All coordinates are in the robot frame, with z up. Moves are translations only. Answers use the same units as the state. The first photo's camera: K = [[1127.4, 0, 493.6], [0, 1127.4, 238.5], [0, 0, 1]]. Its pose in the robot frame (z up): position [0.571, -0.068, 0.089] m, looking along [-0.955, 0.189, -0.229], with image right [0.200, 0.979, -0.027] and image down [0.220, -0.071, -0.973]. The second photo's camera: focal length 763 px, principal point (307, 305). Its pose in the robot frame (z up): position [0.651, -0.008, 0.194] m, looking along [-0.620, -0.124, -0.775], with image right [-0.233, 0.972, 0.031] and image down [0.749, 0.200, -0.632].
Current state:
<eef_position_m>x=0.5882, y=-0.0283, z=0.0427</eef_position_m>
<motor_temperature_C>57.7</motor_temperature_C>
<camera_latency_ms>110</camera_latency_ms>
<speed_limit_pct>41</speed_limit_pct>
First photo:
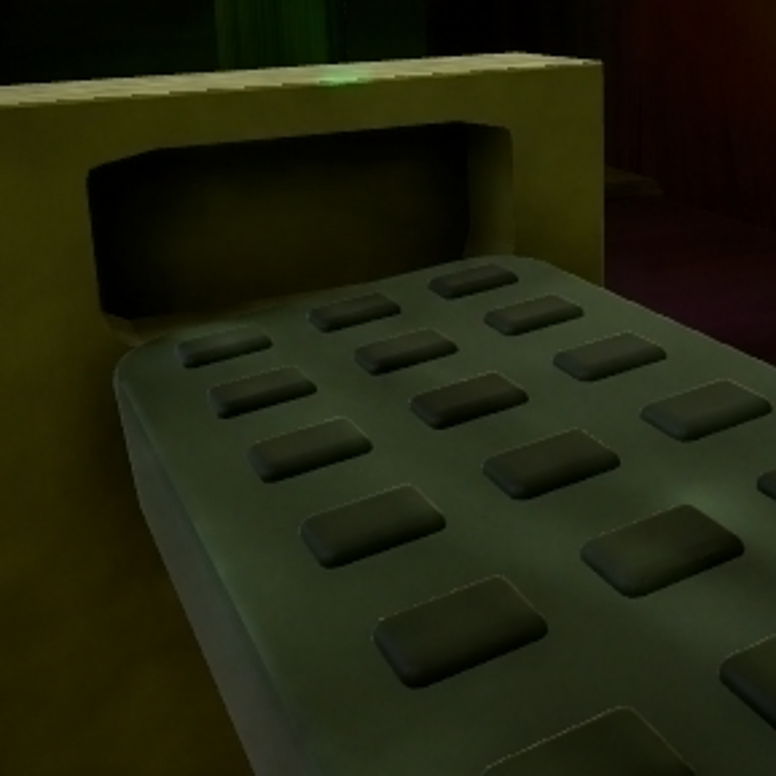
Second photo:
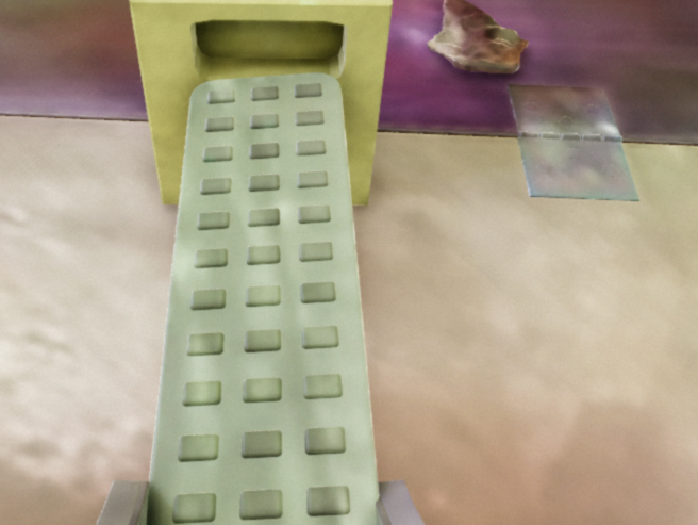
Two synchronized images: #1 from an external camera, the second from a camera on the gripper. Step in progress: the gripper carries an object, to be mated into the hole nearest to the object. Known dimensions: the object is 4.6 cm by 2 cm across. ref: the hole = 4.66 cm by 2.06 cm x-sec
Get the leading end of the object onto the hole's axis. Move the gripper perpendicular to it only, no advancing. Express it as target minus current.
x=-0.0001, y=0.0005, z=0.0145

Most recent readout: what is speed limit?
41%
